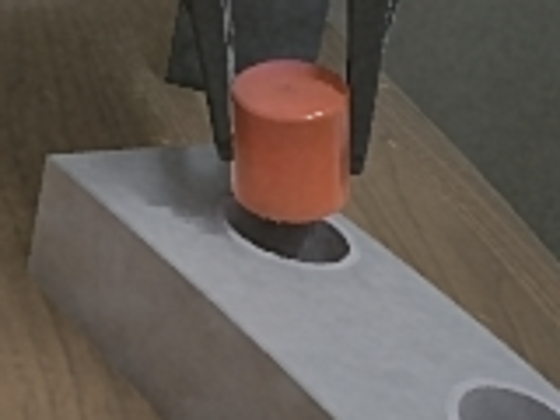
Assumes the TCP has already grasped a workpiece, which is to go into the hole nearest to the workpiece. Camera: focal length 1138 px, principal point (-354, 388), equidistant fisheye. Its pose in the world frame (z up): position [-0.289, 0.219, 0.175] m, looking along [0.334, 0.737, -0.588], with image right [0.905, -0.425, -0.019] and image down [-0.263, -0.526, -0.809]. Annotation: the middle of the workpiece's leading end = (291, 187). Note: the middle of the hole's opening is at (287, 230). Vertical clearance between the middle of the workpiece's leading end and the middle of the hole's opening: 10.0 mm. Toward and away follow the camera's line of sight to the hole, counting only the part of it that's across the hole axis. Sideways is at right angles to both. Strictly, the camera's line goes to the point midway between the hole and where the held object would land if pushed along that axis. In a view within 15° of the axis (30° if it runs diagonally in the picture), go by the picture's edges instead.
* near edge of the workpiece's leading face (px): (284, 222)
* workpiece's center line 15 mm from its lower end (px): (291, 129)
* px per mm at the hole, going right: 4.3
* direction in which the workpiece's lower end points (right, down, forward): [0.31, 0.74, 0.60]
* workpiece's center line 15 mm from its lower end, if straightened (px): (306, 126)
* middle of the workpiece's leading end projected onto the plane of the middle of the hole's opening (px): (280, 227)
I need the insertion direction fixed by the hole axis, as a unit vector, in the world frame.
[0.00, 0.00, -1.00]
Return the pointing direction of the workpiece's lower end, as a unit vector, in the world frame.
[0.29, -0.07, -0.95]
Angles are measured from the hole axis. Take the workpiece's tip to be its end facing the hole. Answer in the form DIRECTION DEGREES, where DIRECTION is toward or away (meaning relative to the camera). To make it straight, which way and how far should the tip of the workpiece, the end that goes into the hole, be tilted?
toward 13
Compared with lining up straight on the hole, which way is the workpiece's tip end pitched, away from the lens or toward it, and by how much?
Away from the lens, 13°
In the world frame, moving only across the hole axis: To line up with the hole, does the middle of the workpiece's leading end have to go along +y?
no
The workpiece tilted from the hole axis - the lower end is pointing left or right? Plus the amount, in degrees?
12 degrees right
